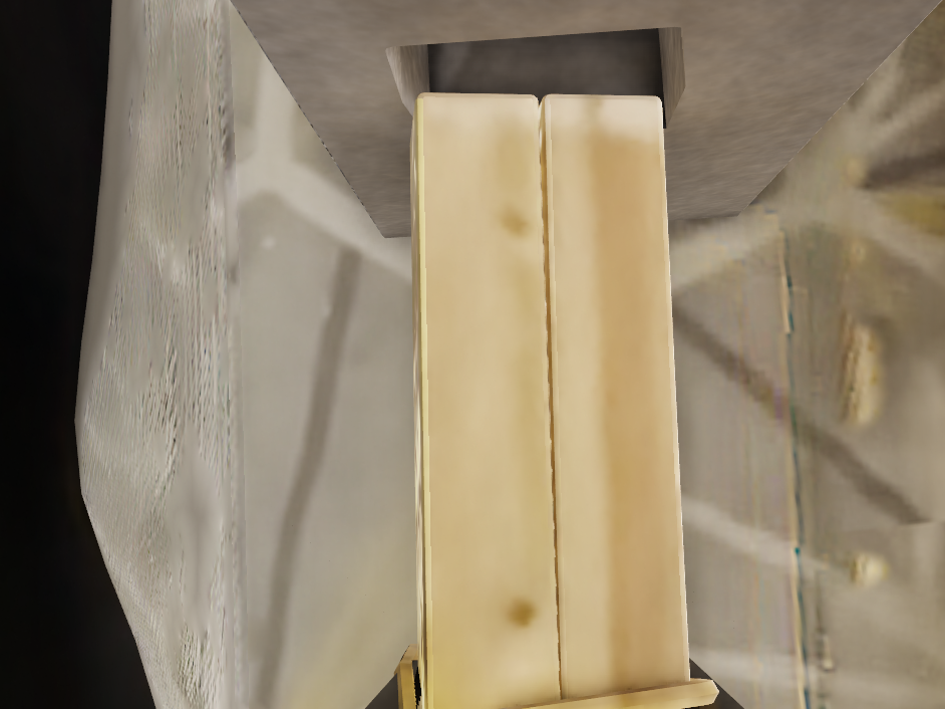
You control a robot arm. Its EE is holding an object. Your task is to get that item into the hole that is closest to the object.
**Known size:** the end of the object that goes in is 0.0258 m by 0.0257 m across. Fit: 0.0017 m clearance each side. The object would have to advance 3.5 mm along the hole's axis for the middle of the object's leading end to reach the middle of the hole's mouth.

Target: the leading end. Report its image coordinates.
(531, 138)
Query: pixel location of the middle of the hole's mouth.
(544, 93)
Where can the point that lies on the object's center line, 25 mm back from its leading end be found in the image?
(539, 374)
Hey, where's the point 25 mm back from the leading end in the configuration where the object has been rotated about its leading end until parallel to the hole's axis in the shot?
(546, 374)
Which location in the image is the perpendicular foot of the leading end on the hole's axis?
(546, 126)
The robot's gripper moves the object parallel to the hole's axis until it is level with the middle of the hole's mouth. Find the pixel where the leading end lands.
(529, 106)
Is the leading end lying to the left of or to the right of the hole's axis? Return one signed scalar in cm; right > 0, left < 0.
-0.16
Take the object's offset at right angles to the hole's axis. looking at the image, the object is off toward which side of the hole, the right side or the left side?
the left side
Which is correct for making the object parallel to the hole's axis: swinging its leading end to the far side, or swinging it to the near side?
near side
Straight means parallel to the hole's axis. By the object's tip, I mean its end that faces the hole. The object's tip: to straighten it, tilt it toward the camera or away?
Toward, by 2°.
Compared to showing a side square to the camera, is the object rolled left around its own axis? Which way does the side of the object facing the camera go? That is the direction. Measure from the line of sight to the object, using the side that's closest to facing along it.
no
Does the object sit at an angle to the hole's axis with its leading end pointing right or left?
right
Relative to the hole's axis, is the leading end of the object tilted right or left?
right
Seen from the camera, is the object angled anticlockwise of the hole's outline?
No
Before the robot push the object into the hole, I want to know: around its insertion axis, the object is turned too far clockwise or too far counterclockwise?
Too far clockwise
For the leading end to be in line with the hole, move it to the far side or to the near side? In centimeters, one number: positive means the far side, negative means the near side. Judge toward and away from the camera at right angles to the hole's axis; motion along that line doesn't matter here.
-0.37
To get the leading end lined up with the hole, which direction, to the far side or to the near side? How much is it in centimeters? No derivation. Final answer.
near side, 0.37 cm
